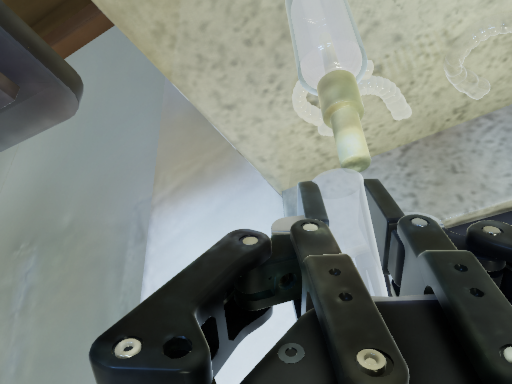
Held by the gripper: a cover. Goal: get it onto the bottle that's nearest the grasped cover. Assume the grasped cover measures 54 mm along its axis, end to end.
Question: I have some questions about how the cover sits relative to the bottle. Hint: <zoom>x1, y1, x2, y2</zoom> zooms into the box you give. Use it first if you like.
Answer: <zoom>260, 120, 420, 280</zoom>
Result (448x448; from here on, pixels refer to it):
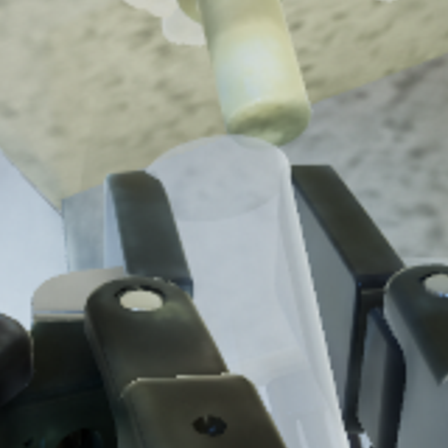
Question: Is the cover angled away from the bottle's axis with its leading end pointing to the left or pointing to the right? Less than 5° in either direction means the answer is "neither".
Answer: neither
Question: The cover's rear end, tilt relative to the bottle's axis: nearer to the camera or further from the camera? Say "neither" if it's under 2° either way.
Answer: neither
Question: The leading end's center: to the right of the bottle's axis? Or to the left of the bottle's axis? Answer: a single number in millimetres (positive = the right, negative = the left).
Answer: -9.2
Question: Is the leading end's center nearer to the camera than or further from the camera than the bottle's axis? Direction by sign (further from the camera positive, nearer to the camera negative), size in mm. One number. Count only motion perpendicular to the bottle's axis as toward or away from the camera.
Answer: +3.5
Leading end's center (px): (214, 180)
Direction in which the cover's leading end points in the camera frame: [-0.03, -0.82, 0.58]
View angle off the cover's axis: 54.8°
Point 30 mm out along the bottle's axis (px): (315, 309)
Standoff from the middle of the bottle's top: 4.4 mm
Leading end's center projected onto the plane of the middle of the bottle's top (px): (209, 156)
